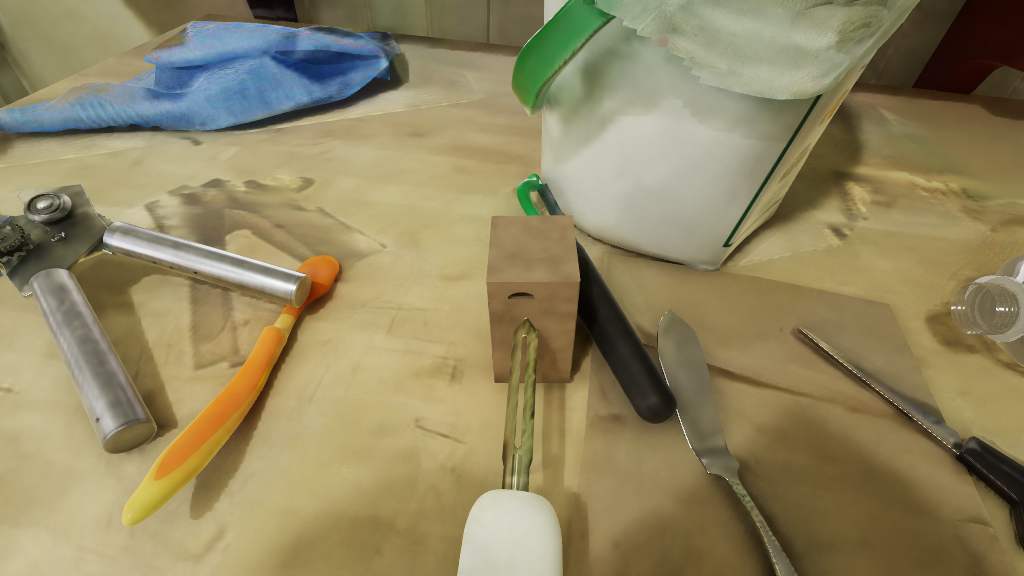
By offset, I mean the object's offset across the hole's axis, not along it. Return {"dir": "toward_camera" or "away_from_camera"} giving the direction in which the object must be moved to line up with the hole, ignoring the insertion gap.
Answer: {"dir": "toward_camera"}

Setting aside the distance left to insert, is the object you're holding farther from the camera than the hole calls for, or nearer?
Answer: Farther

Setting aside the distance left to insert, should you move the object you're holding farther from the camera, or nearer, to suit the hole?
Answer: Nearer

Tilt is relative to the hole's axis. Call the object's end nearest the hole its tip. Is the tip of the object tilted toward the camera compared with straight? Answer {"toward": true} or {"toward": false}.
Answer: {"toward": true}

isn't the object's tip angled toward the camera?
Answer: yes

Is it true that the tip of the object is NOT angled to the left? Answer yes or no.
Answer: yes

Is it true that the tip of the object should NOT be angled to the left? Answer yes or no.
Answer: no

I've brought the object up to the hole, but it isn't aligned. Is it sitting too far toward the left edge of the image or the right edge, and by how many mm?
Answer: The right edge, 2.1 mm

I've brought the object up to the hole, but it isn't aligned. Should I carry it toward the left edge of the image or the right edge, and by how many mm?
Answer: The left edge, 2.1 mm

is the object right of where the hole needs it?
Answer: yes
